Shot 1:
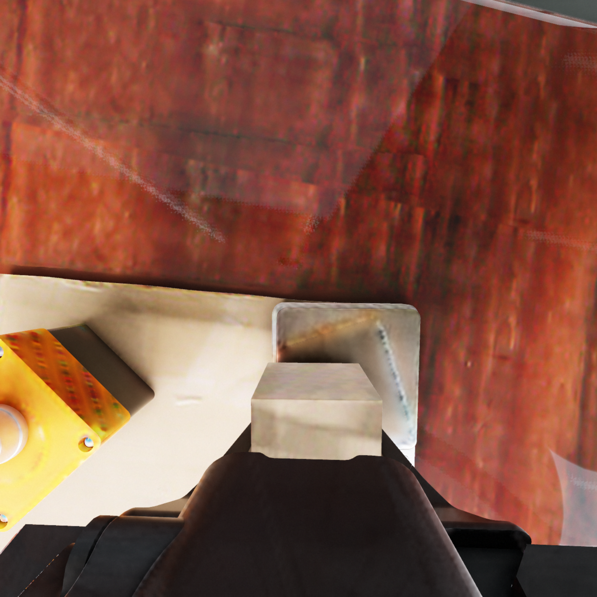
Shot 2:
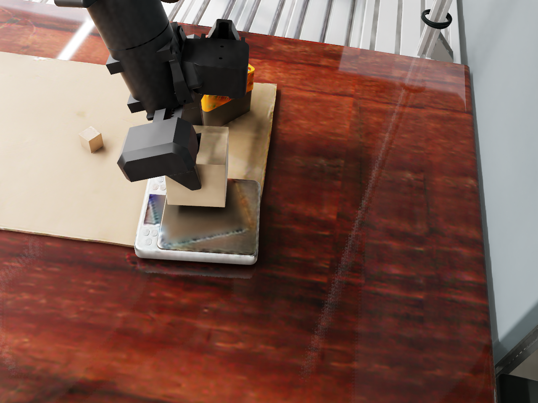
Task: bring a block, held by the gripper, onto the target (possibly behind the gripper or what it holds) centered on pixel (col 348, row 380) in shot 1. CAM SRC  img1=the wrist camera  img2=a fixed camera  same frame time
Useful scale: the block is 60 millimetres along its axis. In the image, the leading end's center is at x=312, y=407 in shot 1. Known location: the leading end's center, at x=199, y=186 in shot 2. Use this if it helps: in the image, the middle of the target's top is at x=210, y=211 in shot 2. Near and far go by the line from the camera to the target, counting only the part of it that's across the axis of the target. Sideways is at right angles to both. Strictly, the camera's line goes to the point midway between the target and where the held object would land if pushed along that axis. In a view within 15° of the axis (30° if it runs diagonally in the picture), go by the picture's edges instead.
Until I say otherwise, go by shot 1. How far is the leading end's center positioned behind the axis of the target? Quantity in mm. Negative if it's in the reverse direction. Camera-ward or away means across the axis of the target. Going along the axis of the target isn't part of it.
2
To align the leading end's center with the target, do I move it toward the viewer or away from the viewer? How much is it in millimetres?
2 mm toward
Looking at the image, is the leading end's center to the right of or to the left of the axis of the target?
Left
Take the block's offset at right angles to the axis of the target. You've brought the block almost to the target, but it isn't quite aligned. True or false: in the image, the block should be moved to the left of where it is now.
False
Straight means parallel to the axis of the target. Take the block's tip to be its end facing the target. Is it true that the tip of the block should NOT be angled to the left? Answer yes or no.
no
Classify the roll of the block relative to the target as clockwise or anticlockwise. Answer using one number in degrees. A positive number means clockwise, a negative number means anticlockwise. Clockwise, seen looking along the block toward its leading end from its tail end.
-1
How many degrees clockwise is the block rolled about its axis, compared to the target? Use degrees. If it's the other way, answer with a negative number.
-1
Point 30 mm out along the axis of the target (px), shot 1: x=359, y=396
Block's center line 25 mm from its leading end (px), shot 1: x=313, y=425
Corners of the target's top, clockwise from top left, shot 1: x=276, y=307, x=421, y=308, x=417, y=450, x=274, y=452
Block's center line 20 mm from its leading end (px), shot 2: x=198, y=172
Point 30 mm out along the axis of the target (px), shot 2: x=210, y=193
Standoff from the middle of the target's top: 10 mm
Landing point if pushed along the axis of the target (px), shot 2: x=199, y=192
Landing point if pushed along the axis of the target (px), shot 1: x=311, y=401
